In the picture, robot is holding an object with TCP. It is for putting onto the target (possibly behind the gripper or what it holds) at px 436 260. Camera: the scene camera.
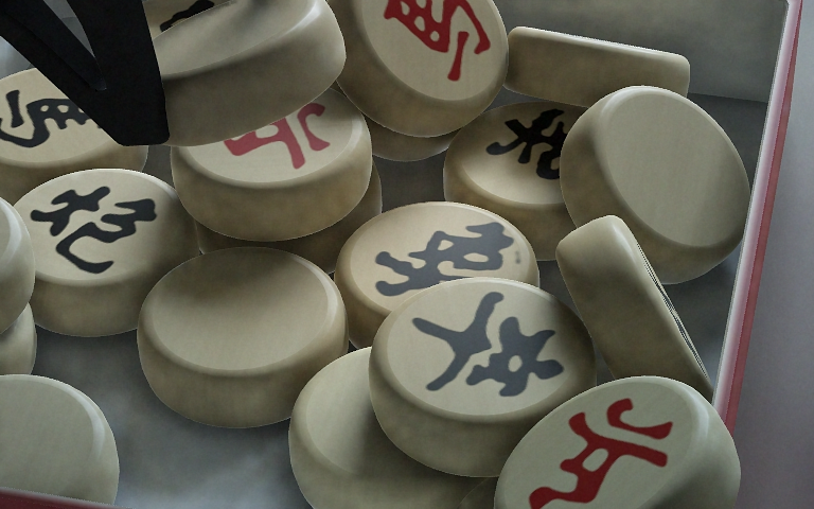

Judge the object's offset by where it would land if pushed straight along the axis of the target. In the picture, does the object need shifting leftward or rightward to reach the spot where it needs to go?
It needs shifting rightward.

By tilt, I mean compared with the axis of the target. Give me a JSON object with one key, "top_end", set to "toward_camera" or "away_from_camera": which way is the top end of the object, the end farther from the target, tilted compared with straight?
{"top_end": "away_from_camera"}

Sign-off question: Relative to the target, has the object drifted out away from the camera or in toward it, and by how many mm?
Out away from the camera, 3.5 mm

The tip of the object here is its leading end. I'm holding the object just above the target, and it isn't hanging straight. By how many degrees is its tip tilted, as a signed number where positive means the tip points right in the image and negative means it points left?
17°

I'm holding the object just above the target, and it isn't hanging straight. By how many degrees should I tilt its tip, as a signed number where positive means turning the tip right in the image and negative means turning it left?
-17°

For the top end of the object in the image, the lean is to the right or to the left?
left
